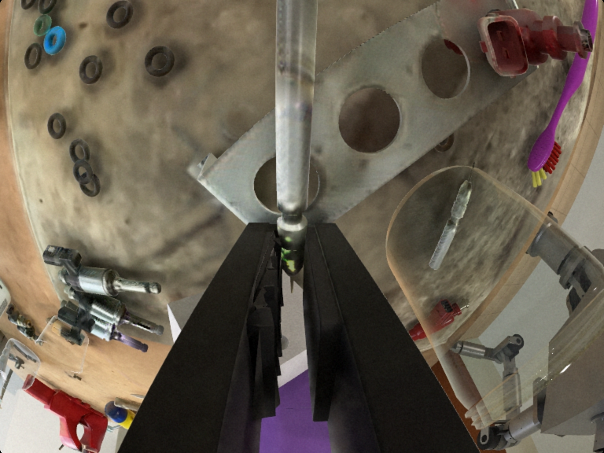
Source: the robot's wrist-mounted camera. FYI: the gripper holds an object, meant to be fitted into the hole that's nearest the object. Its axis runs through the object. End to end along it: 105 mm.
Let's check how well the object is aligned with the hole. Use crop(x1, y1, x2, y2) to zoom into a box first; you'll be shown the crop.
crop(210, 210, 360, 360)
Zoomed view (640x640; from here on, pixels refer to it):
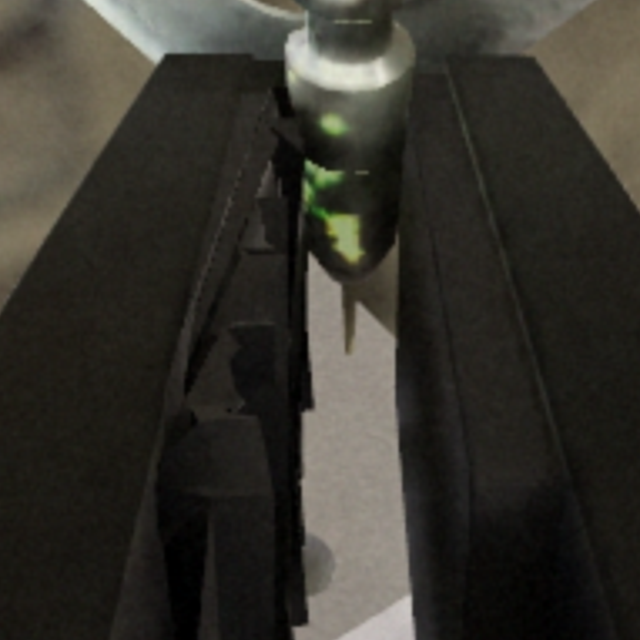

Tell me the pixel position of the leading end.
[349, 356]

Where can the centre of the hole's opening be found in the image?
[298, 562]

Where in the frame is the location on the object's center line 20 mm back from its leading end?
[350, 190]

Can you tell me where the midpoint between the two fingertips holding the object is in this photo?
[348, 245]

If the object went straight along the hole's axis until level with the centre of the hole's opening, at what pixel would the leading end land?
[276, 559]

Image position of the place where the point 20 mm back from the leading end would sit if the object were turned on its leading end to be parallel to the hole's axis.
[415, 168]

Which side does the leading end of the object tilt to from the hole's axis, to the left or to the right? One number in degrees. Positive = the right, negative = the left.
11

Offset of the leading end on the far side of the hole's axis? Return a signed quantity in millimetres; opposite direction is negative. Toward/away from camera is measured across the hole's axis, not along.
-0.5

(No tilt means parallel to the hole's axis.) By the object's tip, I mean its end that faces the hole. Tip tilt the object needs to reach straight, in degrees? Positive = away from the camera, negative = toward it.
-12°
